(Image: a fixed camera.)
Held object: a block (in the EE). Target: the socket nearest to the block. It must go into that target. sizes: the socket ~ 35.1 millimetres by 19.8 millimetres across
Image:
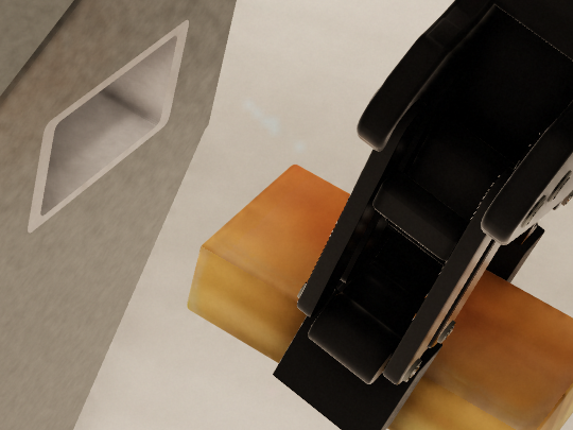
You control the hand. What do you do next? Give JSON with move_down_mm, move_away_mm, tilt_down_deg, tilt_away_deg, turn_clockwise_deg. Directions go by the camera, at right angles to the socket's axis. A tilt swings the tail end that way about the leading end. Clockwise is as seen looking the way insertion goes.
{"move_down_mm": -5.1, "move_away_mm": -4.0, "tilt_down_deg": 0, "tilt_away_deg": 0, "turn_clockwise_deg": 0}

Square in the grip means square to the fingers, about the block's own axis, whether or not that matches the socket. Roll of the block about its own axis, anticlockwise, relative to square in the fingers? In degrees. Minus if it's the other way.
1
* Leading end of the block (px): [239, 233]
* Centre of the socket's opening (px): [110, 123]
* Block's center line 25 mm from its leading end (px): [369, 308]
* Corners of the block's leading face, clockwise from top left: [198, 244], [294, 159], [277, 222], [182, 309]
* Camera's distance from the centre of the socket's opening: 34.8 cm
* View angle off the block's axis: 73°
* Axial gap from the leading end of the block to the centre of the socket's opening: 27.6 mm
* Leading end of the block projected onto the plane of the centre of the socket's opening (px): [103, 155]
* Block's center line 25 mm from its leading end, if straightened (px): [370, 307]
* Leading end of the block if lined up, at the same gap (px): [248, 201]
